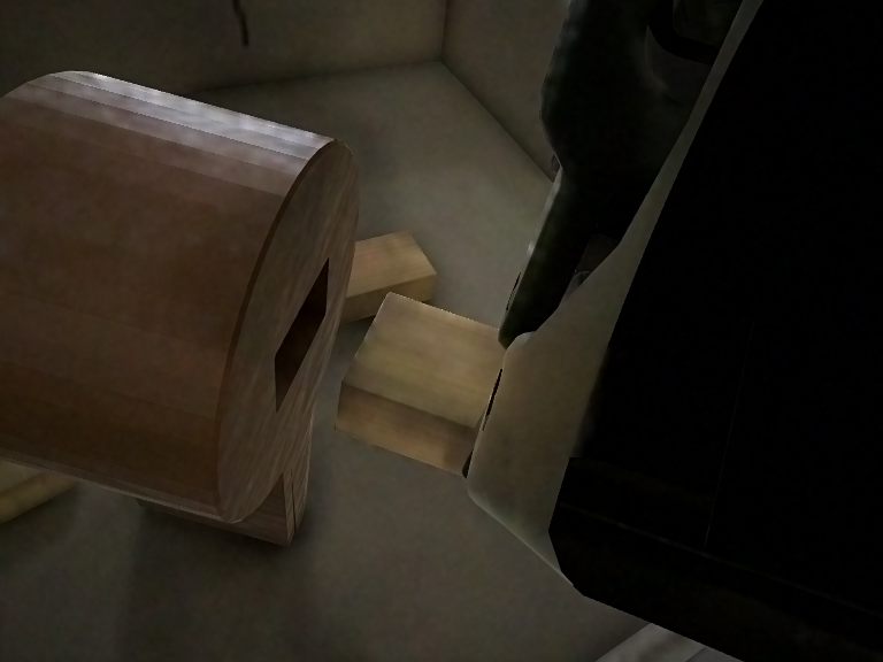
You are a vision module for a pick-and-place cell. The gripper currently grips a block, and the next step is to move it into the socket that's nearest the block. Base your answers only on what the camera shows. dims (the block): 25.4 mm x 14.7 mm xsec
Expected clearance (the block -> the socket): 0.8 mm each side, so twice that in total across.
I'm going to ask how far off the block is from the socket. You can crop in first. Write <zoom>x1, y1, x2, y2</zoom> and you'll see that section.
<zoom>170, 230, 510, 570</zoom>
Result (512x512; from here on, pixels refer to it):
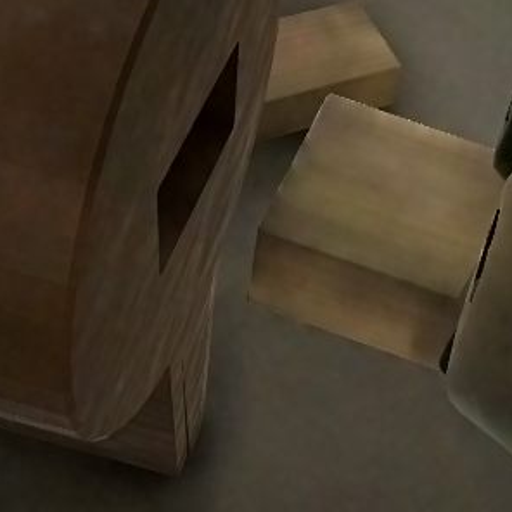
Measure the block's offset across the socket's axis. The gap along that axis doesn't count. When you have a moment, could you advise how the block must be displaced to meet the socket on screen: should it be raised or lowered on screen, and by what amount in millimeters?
Raised, 1.7 mm
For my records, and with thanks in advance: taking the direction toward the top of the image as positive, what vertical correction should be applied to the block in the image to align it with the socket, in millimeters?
+1.7 mm
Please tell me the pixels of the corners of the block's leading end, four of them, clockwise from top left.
(328, 90), (313, 165), (245, 303), (256, 228)
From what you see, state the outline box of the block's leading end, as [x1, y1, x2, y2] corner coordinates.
[245, 90, 328, 303]
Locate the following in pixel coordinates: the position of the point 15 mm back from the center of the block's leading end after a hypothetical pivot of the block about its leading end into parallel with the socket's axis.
(402, 224)
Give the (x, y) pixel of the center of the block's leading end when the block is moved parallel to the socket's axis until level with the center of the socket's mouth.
(201, 169)
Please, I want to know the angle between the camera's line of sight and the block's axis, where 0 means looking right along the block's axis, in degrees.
82
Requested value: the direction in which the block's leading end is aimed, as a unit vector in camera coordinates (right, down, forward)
[-0.94, -0.33, 0.03]
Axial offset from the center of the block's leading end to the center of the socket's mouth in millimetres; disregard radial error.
11.4 mm
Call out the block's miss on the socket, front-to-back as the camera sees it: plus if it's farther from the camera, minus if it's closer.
+2.7 mm
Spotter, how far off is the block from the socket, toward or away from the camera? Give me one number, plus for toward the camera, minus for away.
-2.7 mm
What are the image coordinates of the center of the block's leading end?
(288, 193)
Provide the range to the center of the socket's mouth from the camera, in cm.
11.3 cm
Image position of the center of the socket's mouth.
(200, 154)
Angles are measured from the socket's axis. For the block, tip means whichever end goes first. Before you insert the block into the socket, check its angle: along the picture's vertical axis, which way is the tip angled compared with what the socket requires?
Up
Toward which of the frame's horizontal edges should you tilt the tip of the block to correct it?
Toward the bottom edge
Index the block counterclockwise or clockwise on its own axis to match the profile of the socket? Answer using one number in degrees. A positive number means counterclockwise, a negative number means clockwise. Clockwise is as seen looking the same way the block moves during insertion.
2
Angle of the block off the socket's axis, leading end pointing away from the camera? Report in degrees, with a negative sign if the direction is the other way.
1
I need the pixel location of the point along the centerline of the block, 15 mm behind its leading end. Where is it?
(400, 232)
